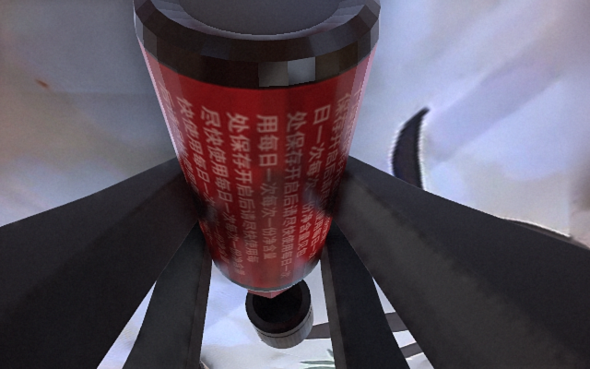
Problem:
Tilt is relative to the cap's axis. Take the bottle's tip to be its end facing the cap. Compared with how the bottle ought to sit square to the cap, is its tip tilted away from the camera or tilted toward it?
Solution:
Away from the camera

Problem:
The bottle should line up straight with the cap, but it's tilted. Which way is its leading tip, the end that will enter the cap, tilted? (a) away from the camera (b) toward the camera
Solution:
a

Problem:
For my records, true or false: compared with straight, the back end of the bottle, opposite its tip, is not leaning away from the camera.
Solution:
True

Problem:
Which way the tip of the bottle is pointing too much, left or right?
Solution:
It points too much to the left.
